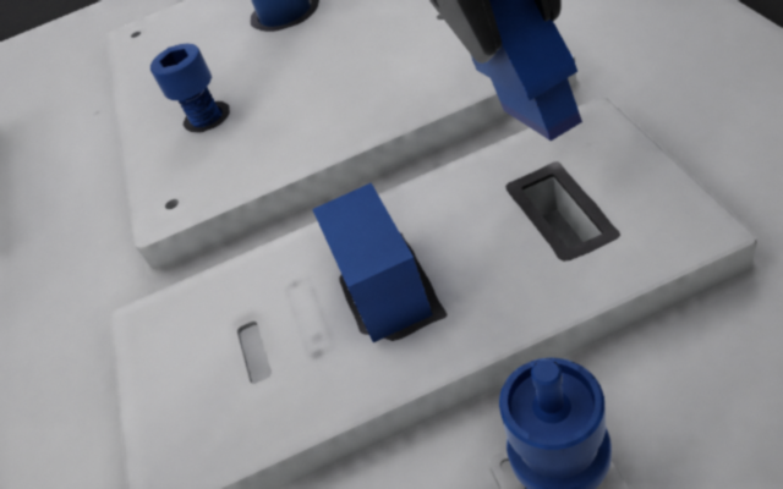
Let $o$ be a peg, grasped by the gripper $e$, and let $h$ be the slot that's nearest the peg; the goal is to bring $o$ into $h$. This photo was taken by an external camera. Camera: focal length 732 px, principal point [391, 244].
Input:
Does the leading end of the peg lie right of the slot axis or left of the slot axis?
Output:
Left

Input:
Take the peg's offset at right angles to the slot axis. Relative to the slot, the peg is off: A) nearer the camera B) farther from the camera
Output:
B

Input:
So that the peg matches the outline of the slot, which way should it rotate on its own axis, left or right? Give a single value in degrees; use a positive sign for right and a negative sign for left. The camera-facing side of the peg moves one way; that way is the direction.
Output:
-4

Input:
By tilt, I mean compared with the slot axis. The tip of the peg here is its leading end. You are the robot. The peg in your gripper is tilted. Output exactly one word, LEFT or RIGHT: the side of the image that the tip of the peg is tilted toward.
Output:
RIGHT

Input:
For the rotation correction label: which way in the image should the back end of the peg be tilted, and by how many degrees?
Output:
Right, 12°

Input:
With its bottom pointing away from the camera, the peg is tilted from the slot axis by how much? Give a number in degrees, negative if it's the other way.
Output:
-10

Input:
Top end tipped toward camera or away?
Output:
away

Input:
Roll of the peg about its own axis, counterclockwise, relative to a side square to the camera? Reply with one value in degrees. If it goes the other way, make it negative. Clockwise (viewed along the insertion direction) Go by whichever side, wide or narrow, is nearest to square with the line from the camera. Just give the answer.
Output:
20
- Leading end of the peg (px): [541, 116]
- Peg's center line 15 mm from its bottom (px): [514, 45]
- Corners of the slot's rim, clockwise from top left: [519, 187], [553, 172], [604, 233], [568, 249]
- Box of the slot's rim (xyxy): [519, 172, 604, 249]
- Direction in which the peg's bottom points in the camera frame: [0.42, 0.73, 0.54]
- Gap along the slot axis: 16.6 mm
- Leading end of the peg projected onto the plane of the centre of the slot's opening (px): [548, 180]
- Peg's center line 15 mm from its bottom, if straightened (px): [533, 47]
